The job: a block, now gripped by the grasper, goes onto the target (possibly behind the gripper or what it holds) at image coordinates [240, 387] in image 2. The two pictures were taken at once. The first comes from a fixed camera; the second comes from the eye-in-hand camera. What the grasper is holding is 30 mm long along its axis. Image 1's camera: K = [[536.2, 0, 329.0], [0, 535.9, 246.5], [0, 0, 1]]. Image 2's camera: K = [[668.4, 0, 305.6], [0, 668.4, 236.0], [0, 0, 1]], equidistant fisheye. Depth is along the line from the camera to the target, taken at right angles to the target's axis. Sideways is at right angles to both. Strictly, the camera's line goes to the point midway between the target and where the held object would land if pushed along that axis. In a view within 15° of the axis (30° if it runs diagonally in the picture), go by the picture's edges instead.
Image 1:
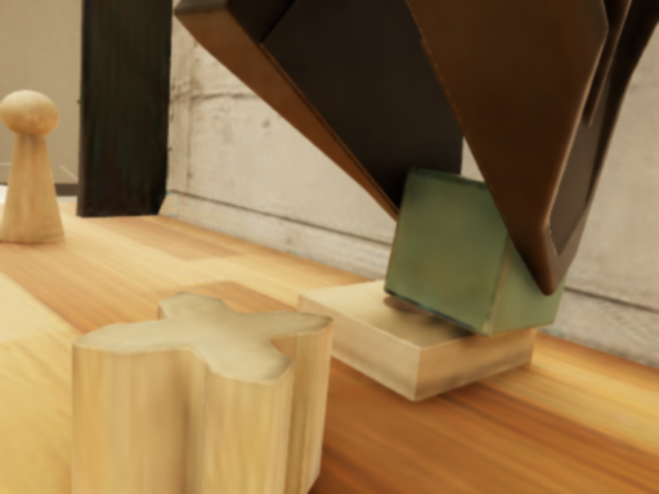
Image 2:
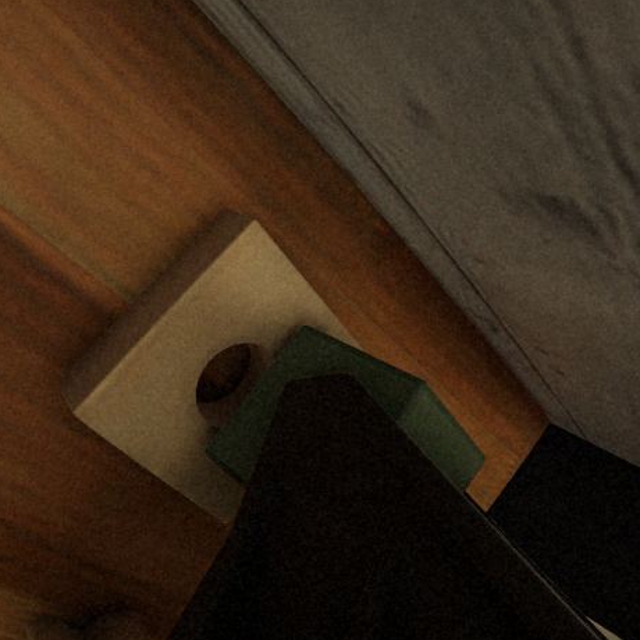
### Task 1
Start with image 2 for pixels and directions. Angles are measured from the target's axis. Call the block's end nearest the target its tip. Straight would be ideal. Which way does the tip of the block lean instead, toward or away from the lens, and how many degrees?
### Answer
Toward the lens, 4°
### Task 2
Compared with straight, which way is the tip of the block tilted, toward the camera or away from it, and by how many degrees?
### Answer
Toward the camera, 4°
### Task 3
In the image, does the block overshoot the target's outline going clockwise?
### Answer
No.
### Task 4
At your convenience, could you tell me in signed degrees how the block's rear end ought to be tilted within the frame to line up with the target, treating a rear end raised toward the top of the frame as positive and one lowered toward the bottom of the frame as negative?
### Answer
-4°
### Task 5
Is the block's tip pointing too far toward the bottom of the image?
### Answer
Yes
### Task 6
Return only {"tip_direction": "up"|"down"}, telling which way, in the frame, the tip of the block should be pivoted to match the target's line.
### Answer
{"tip_direction": "up"}
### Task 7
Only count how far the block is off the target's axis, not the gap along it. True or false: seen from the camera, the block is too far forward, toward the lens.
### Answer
False
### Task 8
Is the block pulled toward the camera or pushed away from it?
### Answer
pushed
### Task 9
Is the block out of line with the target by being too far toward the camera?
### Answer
No
